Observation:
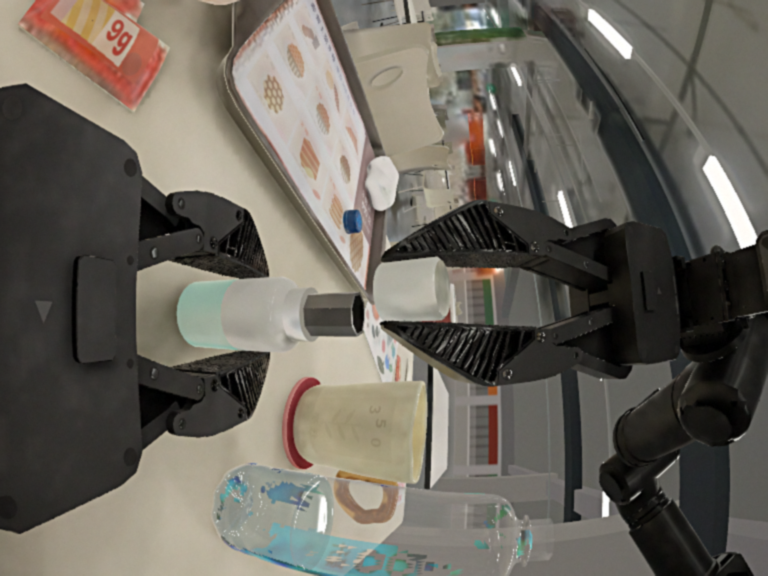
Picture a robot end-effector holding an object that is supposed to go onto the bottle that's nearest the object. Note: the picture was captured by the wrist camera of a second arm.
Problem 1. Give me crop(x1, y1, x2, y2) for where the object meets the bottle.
crop(310, 230, 450, 370)
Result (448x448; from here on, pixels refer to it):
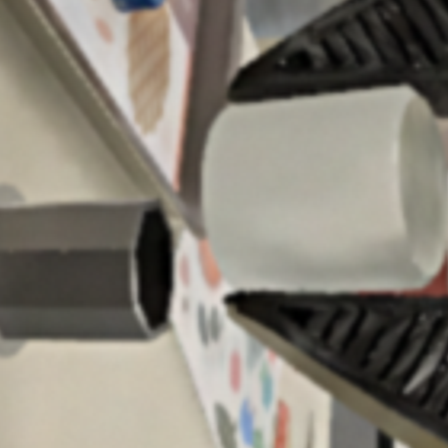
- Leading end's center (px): (245, 200)
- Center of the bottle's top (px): (155, 269)
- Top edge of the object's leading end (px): (240, 105)
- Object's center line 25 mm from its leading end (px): (415, 186)
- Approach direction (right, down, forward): [-0.97, 0.04, 0.25]
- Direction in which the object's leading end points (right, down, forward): [-0.90, 0.08, 0.43]
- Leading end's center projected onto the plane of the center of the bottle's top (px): (146, 203)
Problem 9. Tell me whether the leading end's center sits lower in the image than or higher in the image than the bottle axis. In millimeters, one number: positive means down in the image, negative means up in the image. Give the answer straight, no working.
-9.6
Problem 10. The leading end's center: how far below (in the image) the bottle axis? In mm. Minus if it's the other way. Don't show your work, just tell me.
-9.6
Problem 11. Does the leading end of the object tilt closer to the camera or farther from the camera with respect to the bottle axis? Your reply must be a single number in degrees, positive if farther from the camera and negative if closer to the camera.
+11.3
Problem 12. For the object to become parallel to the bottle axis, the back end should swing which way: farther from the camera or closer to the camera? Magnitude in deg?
Farther, 11.3°
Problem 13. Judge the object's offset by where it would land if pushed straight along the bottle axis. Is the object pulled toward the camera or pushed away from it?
pulled
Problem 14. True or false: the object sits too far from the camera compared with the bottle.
False
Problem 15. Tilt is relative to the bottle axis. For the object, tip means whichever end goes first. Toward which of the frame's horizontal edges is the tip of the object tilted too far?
Toward the bottom edge
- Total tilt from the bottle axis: 11.5°
